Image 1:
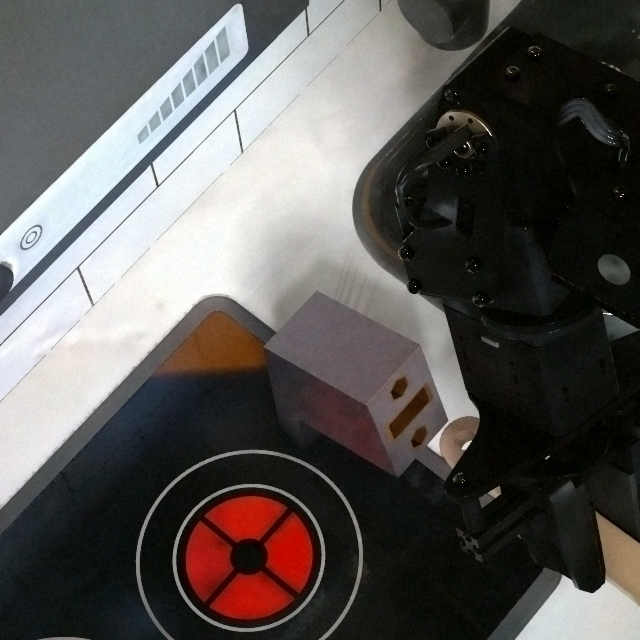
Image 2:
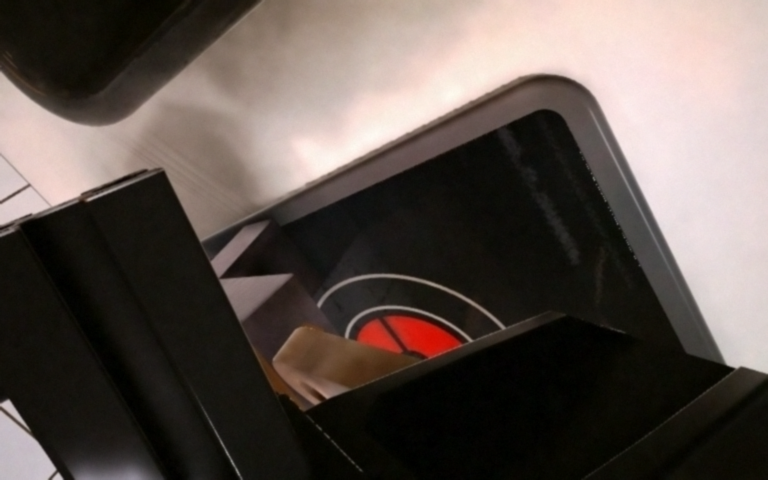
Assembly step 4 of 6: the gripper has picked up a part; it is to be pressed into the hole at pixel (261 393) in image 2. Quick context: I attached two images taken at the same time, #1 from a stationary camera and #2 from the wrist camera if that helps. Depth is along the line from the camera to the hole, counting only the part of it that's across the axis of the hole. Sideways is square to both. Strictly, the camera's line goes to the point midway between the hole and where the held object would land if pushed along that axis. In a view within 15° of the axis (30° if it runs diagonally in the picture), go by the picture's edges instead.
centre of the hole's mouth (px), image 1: [409, 413]
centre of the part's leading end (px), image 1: [449, 431]
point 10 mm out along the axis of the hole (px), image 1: [429, 424]
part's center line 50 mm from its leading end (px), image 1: [548, 505]
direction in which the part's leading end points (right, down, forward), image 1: [-0.63, -0.47, 0.62]
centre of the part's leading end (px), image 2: [298, 365]
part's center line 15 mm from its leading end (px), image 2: [341, 380]
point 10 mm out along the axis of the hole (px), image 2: [280, 400]
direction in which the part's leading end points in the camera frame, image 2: [-0.65, -0.01, 0.76]
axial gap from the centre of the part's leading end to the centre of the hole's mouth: 14.1 mm
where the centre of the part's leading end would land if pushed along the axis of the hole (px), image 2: [269, 359]
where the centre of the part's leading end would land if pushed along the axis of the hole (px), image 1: [420, 414]
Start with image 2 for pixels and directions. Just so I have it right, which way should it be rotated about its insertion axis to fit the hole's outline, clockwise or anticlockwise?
Clockwise
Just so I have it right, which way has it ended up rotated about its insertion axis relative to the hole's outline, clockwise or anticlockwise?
Anticlockwise
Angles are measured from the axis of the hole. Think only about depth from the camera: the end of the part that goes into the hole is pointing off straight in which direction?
Toward the camera
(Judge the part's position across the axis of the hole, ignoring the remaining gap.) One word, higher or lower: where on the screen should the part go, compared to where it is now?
lower
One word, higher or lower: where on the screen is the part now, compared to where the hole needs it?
higher
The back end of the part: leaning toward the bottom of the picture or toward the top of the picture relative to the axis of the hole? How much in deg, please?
down, 3°
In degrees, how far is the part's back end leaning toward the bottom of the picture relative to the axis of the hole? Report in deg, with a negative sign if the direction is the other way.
+3
